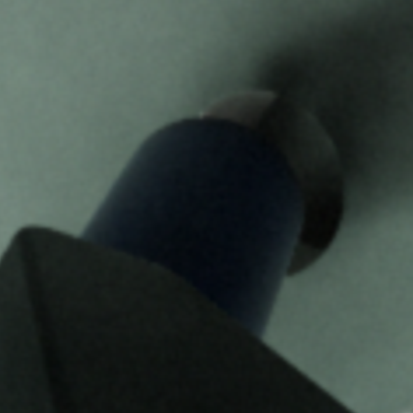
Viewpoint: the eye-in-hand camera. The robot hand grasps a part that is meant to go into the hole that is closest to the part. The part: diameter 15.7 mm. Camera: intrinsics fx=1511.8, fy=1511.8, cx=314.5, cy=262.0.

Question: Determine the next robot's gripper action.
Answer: Swing the part's rear end 19 degrees up in the image and 13 degrees away from the camera, pivoting on its leading end. Then guide it straight in.
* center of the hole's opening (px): (258, 186)
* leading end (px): (213, 201)
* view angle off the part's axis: 26 degrees
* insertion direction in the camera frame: [0.45, -0.19, 0.87]
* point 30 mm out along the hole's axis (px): (58, 246)
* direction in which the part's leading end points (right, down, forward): [0.14, -0.43, 0.89]
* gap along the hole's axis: 8.0 mm
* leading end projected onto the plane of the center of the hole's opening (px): (258, 188)
